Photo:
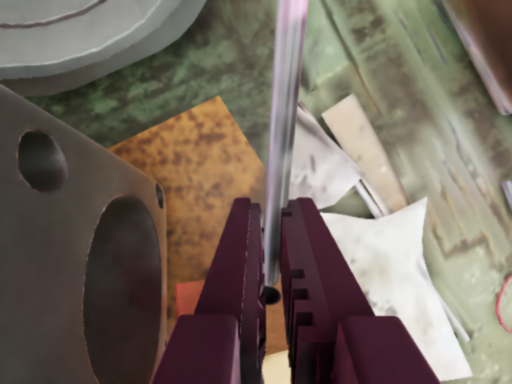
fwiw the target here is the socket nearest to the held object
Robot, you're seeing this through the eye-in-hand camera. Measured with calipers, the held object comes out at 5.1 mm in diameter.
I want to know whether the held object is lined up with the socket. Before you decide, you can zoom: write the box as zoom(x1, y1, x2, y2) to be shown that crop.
zoom(170, 180, 330, 340)
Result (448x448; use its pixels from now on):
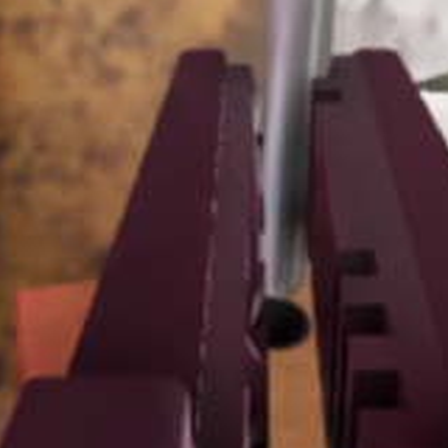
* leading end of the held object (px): [280, 280]
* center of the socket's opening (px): [274, 322]
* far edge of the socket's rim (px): [276, 300]
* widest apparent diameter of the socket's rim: 64 px
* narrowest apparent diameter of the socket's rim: 46 px
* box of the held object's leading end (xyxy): [252, 261, 308, 301]
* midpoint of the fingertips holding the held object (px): [288, 136]
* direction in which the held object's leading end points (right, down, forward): [-0.04, 0.90, 0.43]
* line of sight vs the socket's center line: 47.5°
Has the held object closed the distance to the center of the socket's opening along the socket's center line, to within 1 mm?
no
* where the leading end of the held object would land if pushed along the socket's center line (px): [277, 319]
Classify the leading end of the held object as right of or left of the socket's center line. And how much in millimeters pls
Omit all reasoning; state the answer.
0 mm
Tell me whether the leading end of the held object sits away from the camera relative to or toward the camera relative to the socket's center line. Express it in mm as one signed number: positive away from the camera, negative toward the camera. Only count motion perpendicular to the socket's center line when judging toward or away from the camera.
0
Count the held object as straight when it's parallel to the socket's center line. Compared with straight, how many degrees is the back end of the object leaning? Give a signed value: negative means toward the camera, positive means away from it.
-3.2°
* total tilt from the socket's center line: 3.2°
